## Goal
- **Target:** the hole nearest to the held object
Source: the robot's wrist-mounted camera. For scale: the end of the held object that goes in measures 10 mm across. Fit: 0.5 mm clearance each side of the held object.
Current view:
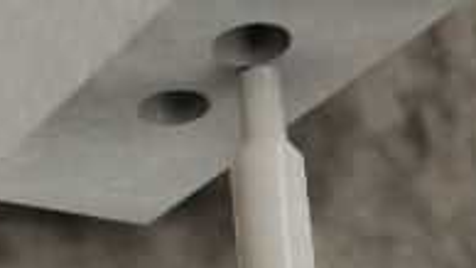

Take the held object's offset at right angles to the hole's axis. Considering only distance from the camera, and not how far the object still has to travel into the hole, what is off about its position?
It is too far from the camera
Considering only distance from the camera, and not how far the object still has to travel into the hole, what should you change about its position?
Move it closer to the camera
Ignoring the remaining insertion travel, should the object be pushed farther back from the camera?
No.
